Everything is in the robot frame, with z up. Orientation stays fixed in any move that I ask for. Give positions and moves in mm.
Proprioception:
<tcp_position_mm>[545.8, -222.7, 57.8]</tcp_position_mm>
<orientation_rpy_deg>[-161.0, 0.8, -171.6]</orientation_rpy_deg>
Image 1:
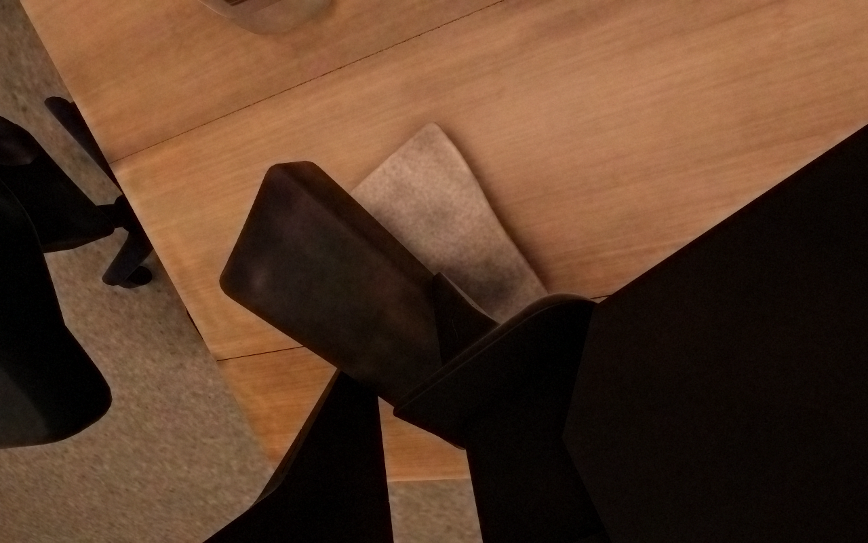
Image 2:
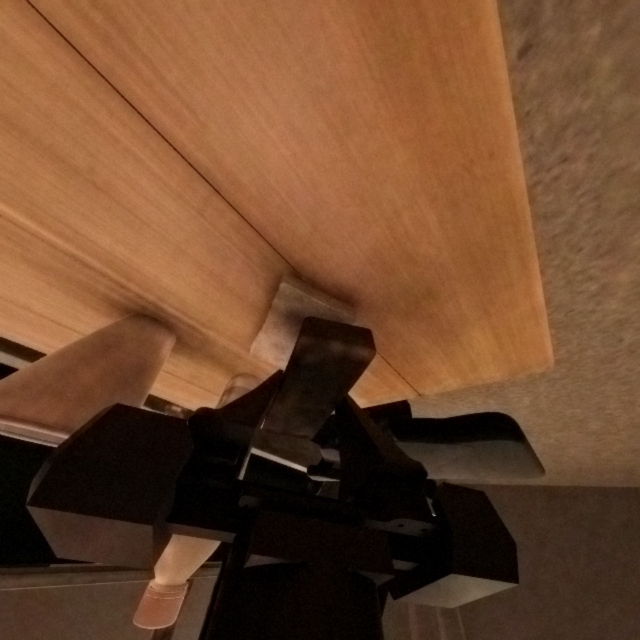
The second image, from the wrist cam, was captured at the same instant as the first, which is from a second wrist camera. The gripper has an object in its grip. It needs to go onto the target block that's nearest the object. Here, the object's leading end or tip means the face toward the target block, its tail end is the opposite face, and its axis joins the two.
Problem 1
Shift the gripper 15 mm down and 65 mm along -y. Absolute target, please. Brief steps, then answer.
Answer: Now at [545.8, -222.7, 57.8]
Move by [0.0, -65.0, -15.0]
x: 545.8 + 0.0 = 545.8
y: -222.7 - 65.0 = -287.7
z: 57.8 - 15.0 = 42.8
=> [545.8, -287.7, 42.8]
